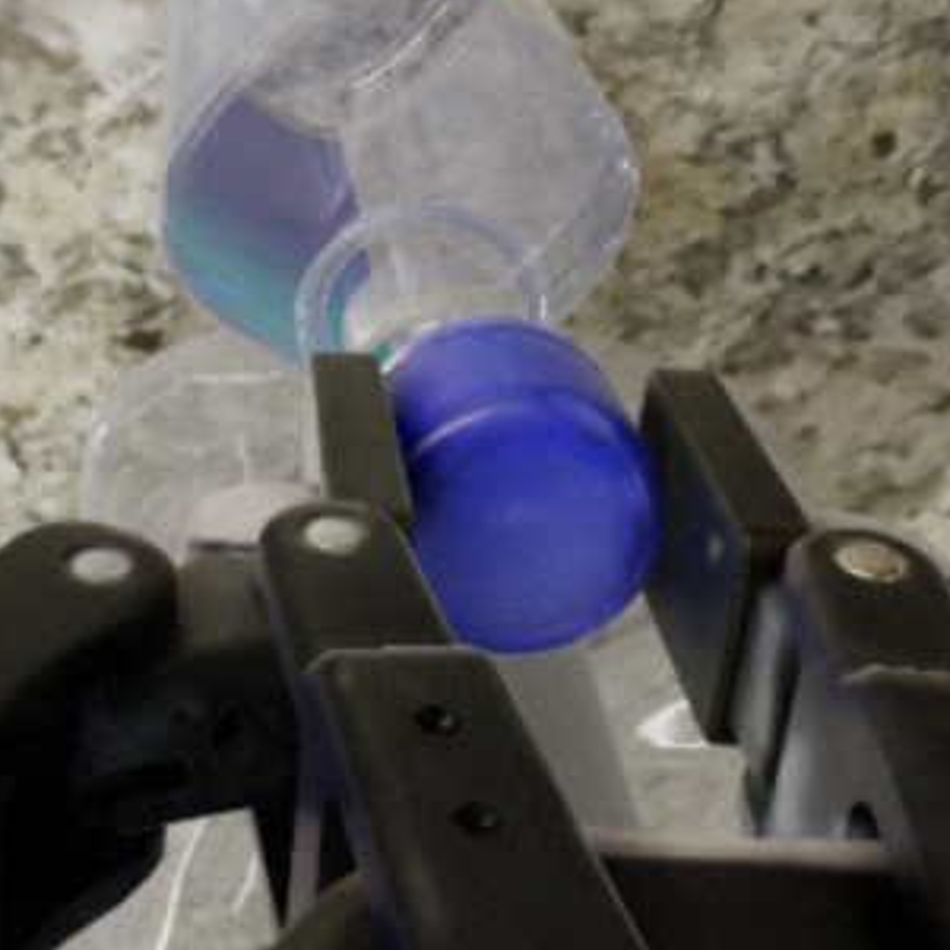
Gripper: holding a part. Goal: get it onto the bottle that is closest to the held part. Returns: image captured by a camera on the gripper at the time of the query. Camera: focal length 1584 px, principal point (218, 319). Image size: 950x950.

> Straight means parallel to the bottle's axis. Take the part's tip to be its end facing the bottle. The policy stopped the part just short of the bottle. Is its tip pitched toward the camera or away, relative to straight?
Its tip is pitched away from the camera.
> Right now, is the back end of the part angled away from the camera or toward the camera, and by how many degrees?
Toward the camera, 12.4 degrees
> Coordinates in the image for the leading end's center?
(485, 445)
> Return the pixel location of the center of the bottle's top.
(443, 396)
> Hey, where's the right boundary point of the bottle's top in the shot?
(549, 369)
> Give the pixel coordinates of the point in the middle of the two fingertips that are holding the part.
(497, 445)
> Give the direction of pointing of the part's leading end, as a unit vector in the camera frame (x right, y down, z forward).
[0.01, -0.30, 0.95]
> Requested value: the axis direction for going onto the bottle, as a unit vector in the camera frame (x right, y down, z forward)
[-0.02, -0.50, 0.86]
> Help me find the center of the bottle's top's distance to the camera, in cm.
19.1 cm
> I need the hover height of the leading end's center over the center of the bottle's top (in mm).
12 mm
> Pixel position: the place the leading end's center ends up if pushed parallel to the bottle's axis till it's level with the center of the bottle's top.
(469, 389)
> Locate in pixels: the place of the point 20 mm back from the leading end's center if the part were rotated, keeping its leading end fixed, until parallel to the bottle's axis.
(516, 557)
